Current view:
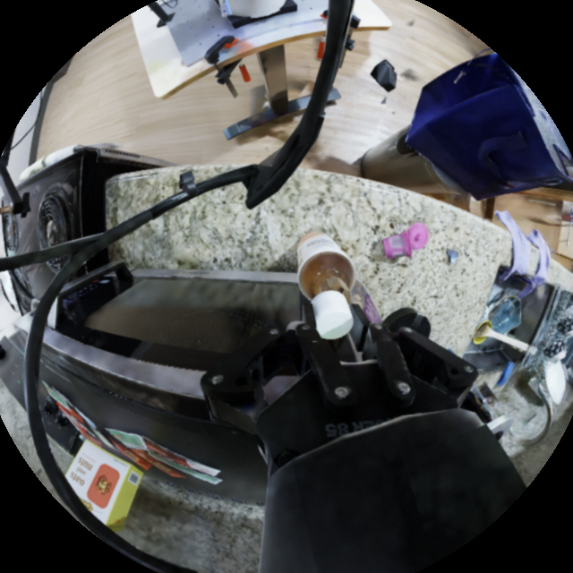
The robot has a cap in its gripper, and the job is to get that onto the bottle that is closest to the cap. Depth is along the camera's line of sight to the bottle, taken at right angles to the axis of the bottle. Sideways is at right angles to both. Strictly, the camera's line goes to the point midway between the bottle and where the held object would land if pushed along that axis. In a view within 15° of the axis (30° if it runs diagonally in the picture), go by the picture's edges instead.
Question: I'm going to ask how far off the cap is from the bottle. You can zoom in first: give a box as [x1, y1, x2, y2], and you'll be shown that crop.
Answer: [280, 260, 380, 360]
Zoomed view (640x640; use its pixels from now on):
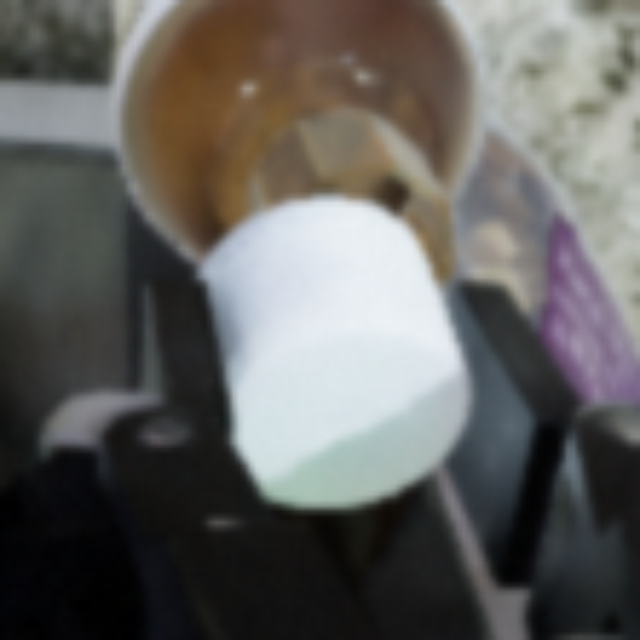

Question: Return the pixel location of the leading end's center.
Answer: (311, 295)

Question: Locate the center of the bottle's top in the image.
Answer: (365, 252)

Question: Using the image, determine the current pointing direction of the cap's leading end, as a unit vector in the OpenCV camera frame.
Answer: [0.04, -0.56, 0.83]

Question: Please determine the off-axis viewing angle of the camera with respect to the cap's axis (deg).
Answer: 40°

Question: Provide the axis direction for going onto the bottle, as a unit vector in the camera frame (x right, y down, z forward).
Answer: [0.03, -0.36, 0.93]

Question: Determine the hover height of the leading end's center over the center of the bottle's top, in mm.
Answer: 7 mm

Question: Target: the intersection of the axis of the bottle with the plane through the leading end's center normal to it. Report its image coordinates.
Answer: (374, 276)

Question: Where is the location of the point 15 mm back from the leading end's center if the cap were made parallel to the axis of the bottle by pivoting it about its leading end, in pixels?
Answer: (329, 351)

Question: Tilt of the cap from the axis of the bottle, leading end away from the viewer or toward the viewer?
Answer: Toward

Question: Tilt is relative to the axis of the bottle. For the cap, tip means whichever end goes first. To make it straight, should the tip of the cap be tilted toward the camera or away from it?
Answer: The tip should be tilted 12° away from the camera.

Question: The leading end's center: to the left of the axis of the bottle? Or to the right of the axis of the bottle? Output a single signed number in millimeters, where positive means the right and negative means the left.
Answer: -8

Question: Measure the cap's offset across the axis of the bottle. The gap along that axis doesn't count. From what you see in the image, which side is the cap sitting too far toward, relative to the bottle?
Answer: The left
